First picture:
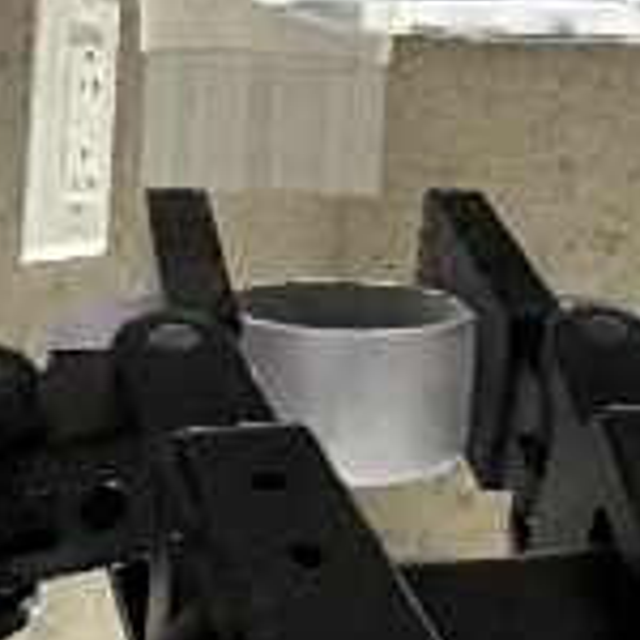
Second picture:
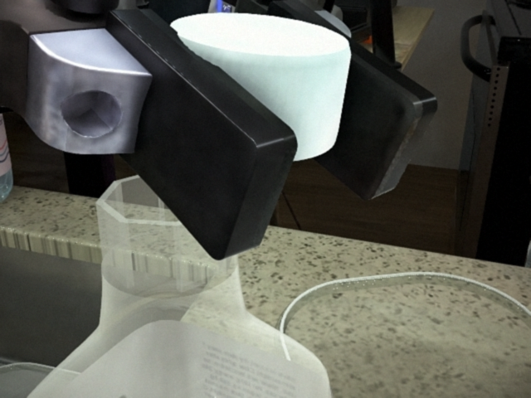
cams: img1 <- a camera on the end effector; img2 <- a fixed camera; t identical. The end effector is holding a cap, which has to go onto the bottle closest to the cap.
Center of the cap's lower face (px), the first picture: (342, 304)
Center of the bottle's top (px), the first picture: (257, 190)
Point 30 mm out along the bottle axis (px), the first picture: (238, 471)
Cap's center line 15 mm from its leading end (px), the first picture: (335, 431)
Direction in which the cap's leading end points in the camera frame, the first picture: [0.03, -1.00, -0.02]
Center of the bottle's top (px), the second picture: (166, 195)
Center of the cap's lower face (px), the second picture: (251, 127)
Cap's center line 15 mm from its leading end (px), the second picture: (258, 41)
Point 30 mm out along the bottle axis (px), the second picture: (155, 26)
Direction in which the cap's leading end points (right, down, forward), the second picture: [-0.10, 0.88, 0.46]
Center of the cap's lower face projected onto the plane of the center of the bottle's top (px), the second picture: (251, 192)
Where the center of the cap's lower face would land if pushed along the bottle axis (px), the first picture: (349, 192)

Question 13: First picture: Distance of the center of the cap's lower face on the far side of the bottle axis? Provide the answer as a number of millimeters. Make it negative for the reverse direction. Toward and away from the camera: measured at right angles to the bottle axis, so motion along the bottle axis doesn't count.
11.8

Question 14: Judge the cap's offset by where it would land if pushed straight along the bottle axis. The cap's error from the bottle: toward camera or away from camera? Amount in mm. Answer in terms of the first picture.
Away from camera, 11.8 mm.

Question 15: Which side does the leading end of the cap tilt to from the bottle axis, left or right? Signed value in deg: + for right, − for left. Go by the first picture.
-1

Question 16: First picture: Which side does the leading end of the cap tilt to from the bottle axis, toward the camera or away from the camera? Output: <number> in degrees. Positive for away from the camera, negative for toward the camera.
-5

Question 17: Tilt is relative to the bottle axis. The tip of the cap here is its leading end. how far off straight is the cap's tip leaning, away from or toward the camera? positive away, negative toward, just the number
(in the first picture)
-5°

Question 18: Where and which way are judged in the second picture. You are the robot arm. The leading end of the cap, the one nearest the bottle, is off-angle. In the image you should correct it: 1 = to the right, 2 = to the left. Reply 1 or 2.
1
